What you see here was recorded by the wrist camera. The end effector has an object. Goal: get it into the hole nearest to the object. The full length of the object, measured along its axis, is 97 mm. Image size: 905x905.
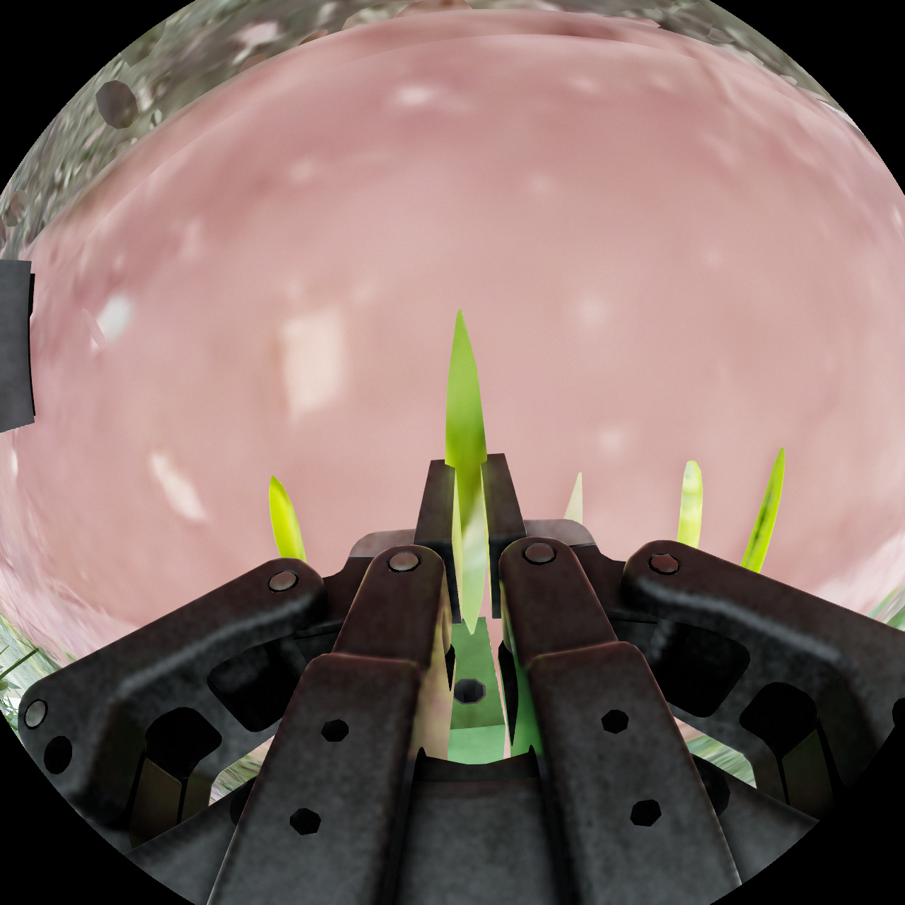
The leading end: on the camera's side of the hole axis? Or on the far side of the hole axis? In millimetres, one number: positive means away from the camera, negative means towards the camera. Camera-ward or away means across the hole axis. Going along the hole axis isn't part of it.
+3.4
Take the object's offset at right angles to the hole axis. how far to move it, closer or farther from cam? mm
closer, 3.4 mm
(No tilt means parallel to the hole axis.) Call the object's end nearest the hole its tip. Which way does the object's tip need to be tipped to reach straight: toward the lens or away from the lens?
Toward the lens, by 2°.
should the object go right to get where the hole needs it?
no
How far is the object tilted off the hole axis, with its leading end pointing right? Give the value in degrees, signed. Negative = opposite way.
-1
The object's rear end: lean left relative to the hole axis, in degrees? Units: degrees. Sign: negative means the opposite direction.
-1
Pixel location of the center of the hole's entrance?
(468, 691)
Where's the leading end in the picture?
(471, 634)
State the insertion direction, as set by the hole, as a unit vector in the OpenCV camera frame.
[0.07, 0.97, 0.25]
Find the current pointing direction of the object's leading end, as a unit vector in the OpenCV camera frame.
[0.05, 0.96, 0.28]
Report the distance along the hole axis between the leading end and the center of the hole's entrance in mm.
27.4 mm
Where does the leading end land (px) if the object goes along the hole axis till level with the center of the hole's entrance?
(474, 683)
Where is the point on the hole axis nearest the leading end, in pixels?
(464, 641)
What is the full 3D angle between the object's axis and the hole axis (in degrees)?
2
